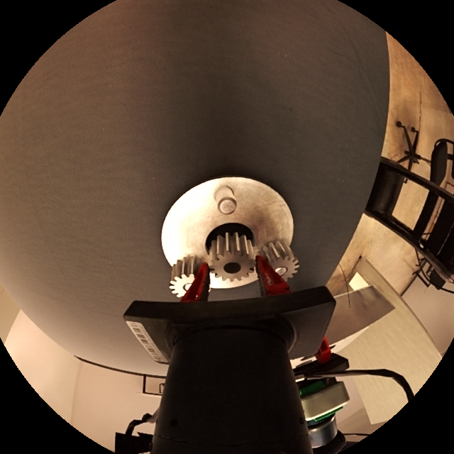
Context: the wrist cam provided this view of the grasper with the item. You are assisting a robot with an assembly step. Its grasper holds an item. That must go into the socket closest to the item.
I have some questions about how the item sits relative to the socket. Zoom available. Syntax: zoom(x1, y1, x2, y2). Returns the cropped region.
zoom(180, 180, 280, 280)
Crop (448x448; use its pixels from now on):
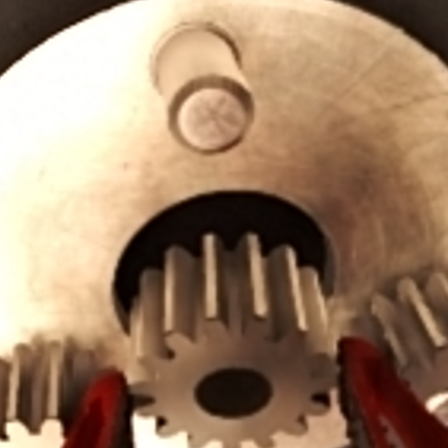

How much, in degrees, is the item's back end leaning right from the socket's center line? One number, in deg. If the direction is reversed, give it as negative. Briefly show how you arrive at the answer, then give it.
Leading end at (228, 307)
20 mm back along its center line: (232, 373)
If it were straight, that would be at (242, 367)
The difference has a component of 11.6 px left
At about 4.93 px/mm, that's 11.6 / 4.93 = 2.4 mm
Its back end leans asin(2.4 / 20) = 7° that way, so its leading end points right
Answer: -7

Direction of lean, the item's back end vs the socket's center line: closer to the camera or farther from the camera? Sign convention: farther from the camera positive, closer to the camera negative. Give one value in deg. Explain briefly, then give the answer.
If it were straight, the item would be seen about 39° from end-on
It's seen about 43° from end-on
Its back end leans 43 - 39 = 4° farther from the camera, so its leading end points closer to the camera
Answer: 4

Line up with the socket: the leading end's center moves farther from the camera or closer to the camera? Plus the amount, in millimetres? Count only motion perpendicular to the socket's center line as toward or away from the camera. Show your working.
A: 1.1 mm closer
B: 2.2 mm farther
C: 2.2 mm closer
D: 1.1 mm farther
Leading end at (228, 307), socket at (226, 288)
Gap along the axis ≈ 4.0 mm
Pushed straight in, it lands at (225, 296)
Its miss has a component of 7.7 px farther from the camera
Scale that way ≈ 3.48 px/mm
Offset = 7.7 / 3.48 = 2.2 mm
Answer: C
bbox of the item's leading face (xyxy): [133, 232, 323, 371]
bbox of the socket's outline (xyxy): [112, 190, 334, 370]
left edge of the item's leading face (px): (135, 321)
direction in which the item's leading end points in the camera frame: [-0.02, -0.58, 0.82]
